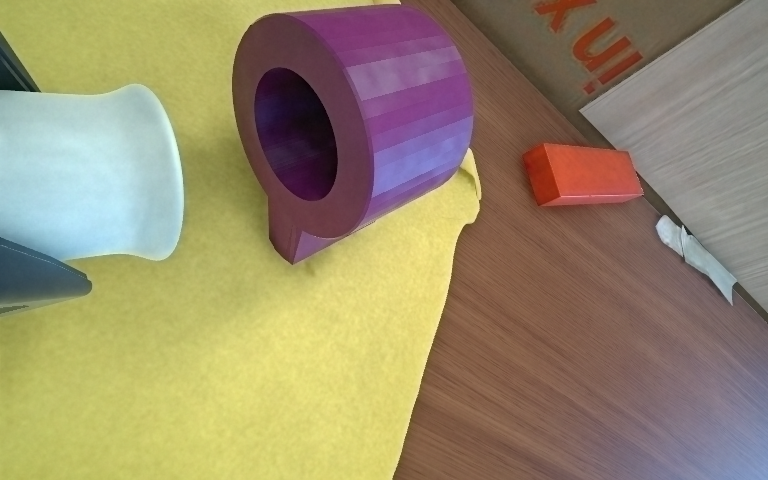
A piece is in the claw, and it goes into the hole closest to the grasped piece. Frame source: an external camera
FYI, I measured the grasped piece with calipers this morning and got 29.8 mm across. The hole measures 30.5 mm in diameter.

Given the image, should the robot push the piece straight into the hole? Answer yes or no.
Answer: No. Swing the piece's rear end 14° toward the bottom of the picture and 3° to the far side, pivoting on its leading end. Shift the piece 1.1 mm toward the bottom of the picture and 4.5 mm to the far side. Then guide it straight in.
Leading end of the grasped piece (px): (150, 174)
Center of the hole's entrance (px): (292, 138)
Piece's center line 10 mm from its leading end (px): (82, 177)
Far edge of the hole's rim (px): (261, 147)
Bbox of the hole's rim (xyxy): [254, 67, 337, 201]
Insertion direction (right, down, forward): [0.68, -0.39, 0.62]
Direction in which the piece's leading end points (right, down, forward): [0.69, -0.15, 0.71]
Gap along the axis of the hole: 33.0 mm
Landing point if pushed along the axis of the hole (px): (301, 130)
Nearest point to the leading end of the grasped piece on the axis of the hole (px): (146, 182)
